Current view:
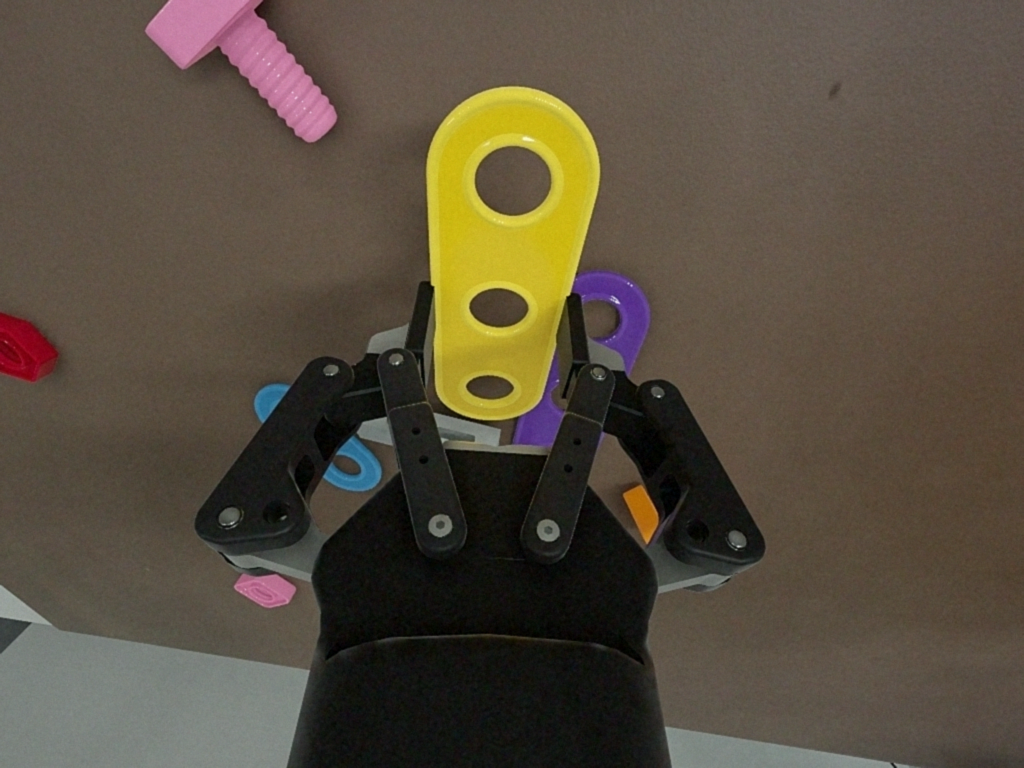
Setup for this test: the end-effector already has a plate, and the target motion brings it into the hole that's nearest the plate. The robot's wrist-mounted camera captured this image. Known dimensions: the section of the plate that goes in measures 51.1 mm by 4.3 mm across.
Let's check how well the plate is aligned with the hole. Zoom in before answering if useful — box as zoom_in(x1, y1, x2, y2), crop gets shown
zoom_in(280, 50, 810, 580)
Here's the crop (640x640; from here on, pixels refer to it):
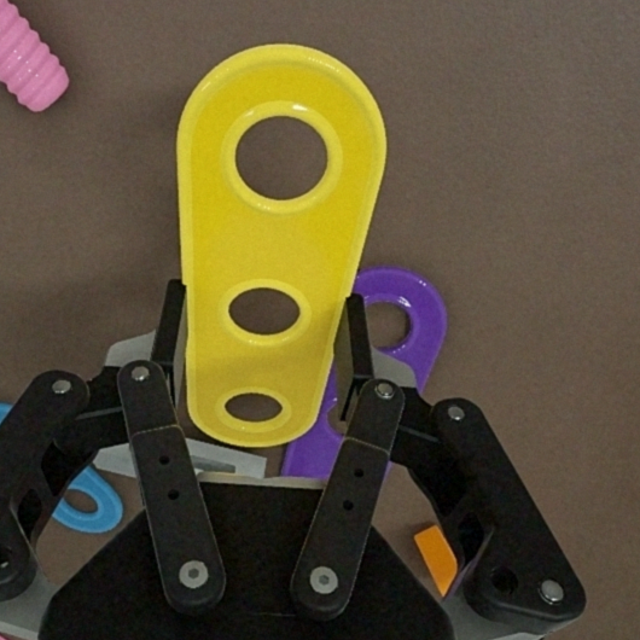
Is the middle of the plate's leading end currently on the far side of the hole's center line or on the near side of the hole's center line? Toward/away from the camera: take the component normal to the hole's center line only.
Near side
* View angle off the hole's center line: 20°
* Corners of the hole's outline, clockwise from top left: (131, 439), (237, 466), (233, 477), (126, 451)
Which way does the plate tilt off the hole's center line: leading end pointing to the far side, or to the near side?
Near side
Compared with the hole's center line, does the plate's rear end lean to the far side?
Yes
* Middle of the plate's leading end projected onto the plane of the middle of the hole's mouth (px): (248, 464)
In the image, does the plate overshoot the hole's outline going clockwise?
No.
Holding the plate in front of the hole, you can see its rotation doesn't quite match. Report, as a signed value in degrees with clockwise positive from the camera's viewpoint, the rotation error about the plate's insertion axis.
-12 degrees
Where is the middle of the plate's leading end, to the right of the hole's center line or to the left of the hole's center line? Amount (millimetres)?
31.2 mm right
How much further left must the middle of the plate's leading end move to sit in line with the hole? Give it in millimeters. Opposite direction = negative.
31.2
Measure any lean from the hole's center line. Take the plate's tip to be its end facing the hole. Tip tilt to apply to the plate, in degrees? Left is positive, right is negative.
-3°
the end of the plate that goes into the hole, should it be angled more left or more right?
right
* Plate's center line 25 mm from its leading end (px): (253, 409)
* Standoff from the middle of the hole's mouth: 28.1 mm
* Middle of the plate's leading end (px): (249, 443)
